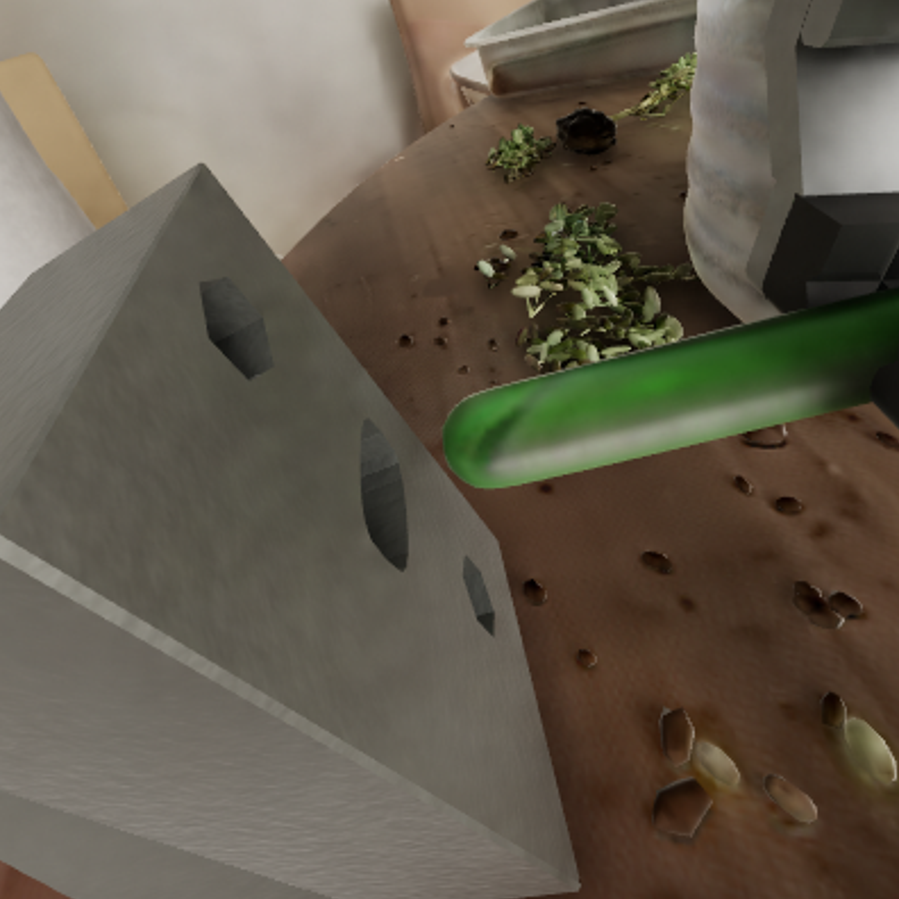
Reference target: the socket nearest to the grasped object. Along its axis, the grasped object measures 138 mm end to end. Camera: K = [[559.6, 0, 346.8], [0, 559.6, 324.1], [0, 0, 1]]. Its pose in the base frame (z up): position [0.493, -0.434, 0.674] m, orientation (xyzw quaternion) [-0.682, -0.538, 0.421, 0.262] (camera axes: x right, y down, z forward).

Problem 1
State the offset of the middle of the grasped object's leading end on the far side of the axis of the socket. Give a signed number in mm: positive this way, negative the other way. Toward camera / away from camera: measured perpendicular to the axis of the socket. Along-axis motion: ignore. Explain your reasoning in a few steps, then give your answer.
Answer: Leading end at [446, 447], socket at [384, 488]
Gap along the axis ≈ 7.8 mm
Pushed straight in, it lands at [399, 466]
Its miss has a component of 22.3 px to the far side
Scale that way ≈ 2.35 px/mm
Offset = 22.3 / 2.35 = 9.5 mm
So: 9.5
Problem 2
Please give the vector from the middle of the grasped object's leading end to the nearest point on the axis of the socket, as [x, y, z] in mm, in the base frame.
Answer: [8.1, -2.1, 4.9]
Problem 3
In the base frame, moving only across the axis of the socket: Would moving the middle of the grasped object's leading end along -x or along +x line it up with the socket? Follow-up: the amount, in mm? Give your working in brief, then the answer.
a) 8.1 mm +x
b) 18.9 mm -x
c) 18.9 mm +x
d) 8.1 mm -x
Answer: Move toward the bottom of the picture ≈ 2.2 mm, along [0.72, 0.10, -0.69]
Move to the far side ≈ -9.5 mm, along [-0.69, 0.25, -0.68]
x: 2.2 × 0.72 + -9.5 × -0.69 = 8.1 mm
So: a
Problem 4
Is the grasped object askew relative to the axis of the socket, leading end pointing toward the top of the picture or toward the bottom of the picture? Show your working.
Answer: Leading end at [446, 447]
50 mm back along its center line: [840, 356]
If it were straight, that would be at [822, 301]
The difference has a component of 60.2 px toward the bottom of the picture
At about 8.82 px/mm, that's 60.2 / 8.82 = 6.8 mm
Its tail end leans asin(6.8 / 50) = 8° that way, so its leading end points toward the top of the picture
So: Up
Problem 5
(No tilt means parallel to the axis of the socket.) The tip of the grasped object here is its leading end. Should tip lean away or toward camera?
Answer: away
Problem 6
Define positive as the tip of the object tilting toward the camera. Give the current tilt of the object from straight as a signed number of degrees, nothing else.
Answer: 3
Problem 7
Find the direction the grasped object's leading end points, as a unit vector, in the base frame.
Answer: [-0.16, -0.98, -0.11]
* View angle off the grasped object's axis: 80°
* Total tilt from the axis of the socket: 9°
